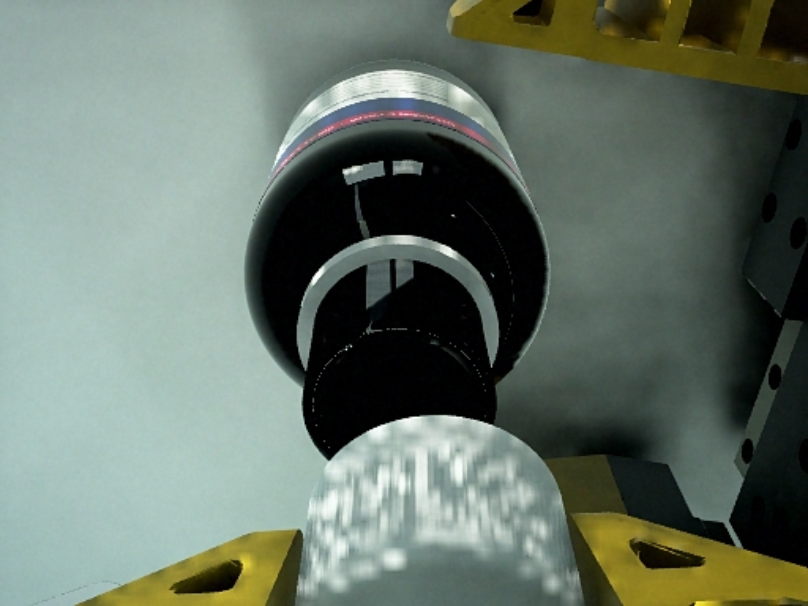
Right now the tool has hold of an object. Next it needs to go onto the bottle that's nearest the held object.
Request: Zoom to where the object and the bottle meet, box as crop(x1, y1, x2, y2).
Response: crop(260, 196, 670, 606)
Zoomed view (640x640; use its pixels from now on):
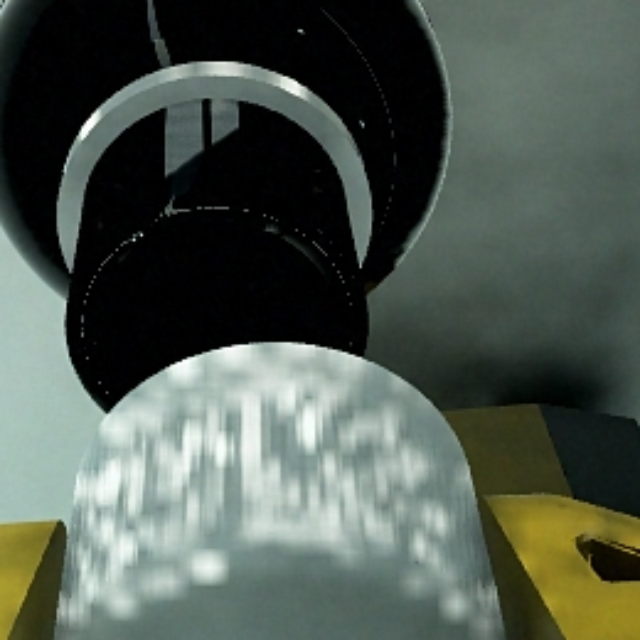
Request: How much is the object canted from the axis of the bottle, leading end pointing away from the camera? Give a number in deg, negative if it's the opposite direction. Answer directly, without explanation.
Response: -1
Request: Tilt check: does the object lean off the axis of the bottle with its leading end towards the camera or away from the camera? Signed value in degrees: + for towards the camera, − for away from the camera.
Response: +1
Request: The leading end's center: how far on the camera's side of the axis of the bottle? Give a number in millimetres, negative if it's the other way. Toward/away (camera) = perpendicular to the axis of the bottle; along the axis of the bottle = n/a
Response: -5.9
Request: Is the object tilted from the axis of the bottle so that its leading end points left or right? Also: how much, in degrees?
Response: 1° right
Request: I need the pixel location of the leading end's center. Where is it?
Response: x=273, y=507
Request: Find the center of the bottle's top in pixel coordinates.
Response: x=217, y=329
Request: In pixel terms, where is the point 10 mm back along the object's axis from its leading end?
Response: x=277, y=611
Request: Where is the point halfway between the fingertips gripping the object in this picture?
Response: x=273, y=571
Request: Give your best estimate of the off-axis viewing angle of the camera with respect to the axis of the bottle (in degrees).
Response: 32
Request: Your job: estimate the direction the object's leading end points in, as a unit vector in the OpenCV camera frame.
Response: [0.01, -0.44, 0.90]
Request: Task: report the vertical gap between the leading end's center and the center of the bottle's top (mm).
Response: 14.1
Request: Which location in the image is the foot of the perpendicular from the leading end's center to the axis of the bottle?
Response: x=219, y=439
